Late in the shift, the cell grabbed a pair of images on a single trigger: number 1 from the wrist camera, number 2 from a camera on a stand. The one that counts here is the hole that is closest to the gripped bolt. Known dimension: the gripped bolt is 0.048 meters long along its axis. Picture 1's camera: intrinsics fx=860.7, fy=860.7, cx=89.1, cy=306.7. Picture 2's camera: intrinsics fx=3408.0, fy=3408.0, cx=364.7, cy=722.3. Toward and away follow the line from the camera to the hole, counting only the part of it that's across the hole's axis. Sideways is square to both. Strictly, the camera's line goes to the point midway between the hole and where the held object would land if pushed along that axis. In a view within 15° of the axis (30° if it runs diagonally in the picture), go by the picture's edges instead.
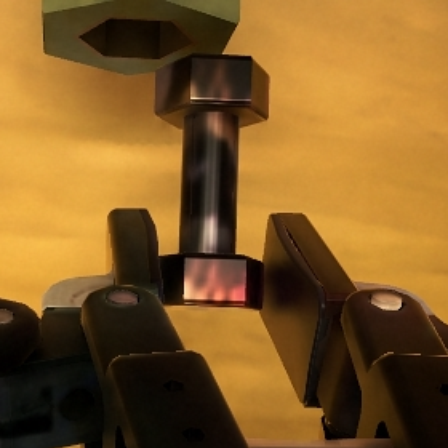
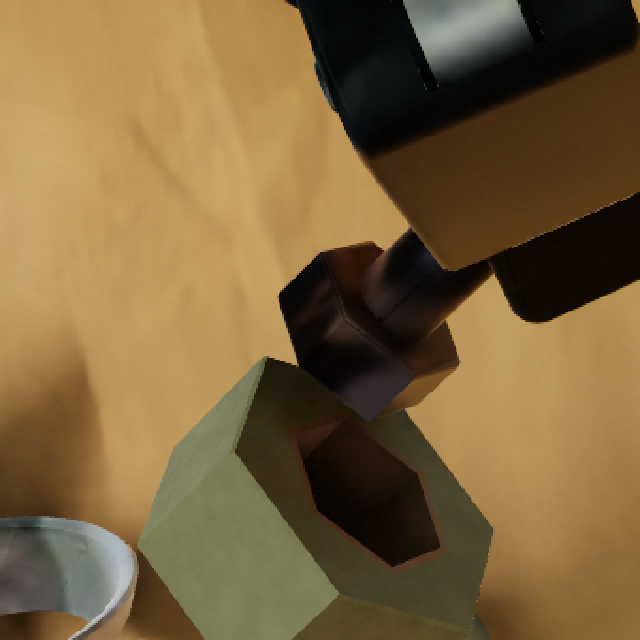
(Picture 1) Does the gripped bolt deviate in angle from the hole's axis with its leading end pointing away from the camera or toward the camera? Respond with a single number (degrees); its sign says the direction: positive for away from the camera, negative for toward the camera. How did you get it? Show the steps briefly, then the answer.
Leading end at x=213, y=67
30 mm back along its center line: x=208, y=216
If it were straight, that would be at x=208, y=216
The difference has a component of 0.7 px away from the camera
At about 0.95 px/mm, that's 0.7 / 0.95 = 0.7 mm
Its back end leans asin(0.7 / 30) = 1° that way, so its leading end points toward the camera
So: -1
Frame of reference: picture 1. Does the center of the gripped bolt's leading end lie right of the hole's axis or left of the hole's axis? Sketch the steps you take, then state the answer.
Leading end at x=213, y=67, hole at x=136, y=39
Gap along the axis ≈ 6.7 mm
Pushed straight in, it lands at x=214, y=34
Its miss has a component of 77.8 px right
Scale that way ≈ 4.97 px/mm
Offset = 77.8 / 4.97 = 15.7 mm
So: Right
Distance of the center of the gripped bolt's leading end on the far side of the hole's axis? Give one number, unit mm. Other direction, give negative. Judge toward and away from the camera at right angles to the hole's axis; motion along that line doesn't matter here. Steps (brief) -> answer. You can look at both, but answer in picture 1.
Picture 1: leading end at x=213, y=67, hole at x=136, y=39
Picture 2: leading end at x=341, y=356, hole at x=368, y=491
Let g be the gap along the axis, d the offset away from picture 1's camera, and s the offset to the right in picture 1
s ≈ 15.7 mm
In picture 1 it looks 4.8 mm out along the axis: 0.93 g + 0.37 d - 0.02 s = 4.8
In picture 2 it looks -14.6 mm across the axis (down is positive): 0.59 d - 0.81 s = -14.6
Solving: g = 6.8 mm, d = -3.2 mm
So: -3.2
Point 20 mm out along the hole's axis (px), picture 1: x=132, y=135
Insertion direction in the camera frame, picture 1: [0.04, -1.00, 0.07]
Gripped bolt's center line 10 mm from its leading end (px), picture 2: x=392, y=307
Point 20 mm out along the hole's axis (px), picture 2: x=469, y=395
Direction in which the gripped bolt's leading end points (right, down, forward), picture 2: [-0.63, 0.54, 0.55]
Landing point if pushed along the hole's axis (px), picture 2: x=308, y=388
